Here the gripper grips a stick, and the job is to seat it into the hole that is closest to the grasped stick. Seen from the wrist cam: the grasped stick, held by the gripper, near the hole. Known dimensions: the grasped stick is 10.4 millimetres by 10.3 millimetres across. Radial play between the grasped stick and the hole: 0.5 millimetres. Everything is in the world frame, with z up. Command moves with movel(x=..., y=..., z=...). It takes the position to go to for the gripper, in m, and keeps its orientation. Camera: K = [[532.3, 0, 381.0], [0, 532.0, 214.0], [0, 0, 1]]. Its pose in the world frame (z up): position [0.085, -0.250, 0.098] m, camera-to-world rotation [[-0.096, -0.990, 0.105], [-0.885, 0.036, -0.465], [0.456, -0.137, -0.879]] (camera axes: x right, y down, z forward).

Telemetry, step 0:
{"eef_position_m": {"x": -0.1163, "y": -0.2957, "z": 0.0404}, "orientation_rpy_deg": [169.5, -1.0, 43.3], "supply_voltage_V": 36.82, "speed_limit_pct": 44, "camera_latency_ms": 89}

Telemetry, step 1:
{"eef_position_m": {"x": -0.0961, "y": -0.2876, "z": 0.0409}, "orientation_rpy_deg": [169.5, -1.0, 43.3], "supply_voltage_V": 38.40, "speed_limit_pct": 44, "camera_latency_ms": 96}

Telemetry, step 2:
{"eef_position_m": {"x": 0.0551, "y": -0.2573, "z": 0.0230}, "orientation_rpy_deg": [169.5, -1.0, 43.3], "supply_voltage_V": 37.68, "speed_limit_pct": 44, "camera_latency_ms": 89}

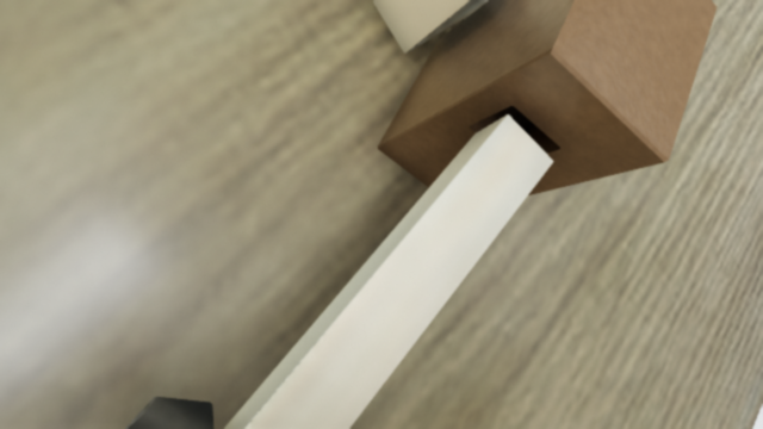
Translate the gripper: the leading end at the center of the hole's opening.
movel(x=0.0574, y=-0.2597, z=0.0207)

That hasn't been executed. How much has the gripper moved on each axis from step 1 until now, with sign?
{"x": 0.1512, "y": 0.0303, "z": -0.0179}

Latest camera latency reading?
89 ms
